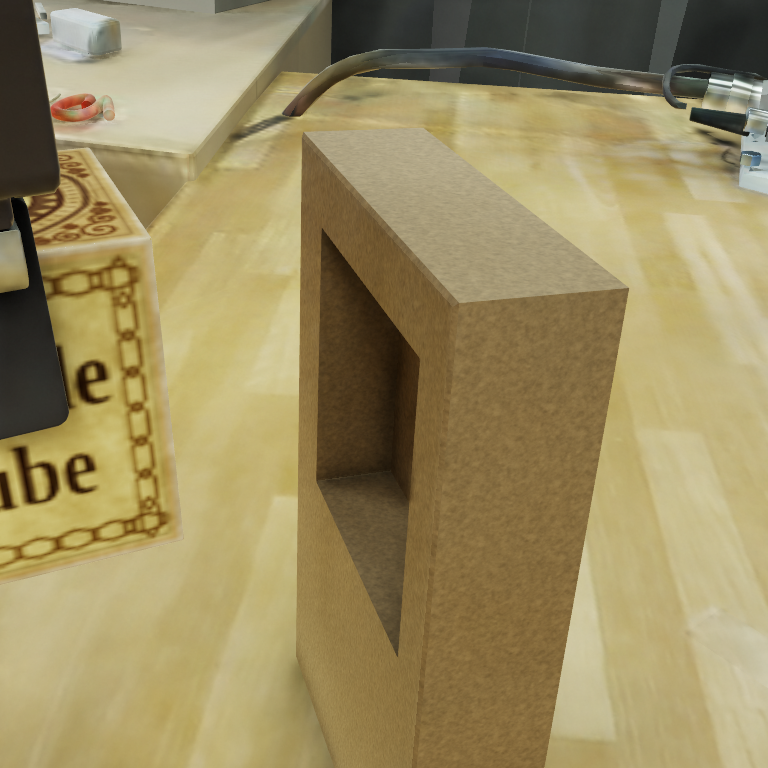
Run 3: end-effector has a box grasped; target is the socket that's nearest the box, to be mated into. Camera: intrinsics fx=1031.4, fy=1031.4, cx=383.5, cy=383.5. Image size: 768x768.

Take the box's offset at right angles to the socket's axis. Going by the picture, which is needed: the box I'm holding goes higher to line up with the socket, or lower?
lower

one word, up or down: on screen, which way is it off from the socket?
up

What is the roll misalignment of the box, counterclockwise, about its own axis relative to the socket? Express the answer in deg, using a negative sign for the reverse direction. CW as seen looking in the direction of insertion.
1

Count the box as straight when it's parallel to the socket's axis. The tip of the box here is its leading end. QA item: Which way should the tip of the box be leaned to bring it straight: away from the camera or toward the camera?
The tip should be leaned 4° toward the camera.

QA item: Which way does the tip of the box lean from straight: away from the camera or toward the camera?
The tip leans 4° away from the camera.

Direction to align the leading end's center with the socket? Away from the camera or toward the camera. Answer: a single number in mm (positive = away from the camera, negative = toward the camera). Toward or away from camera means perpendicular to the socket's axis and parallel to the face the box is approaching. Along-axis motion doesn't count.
-11.9

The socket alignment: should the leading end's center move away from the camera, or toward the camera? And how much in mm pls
Toward, 11.9 mm

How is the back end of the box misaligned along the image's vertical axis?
Tilted down
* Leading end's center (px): [135, 335]
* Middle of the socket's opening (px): [357, 432]
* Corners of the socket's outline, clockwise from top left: [321, 227], [420, 358], [397, 658], [316, 481]
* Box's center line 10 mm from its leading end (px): [83, 343]
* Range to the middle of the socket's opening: 20.3 cm
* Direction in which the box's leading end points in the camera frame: [0.92, -0.19, 0.36]
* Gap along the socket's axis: 39.6 mm
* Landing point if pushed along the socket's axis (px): [330, 317]
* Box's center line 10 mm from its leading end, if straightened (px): [82, 339]
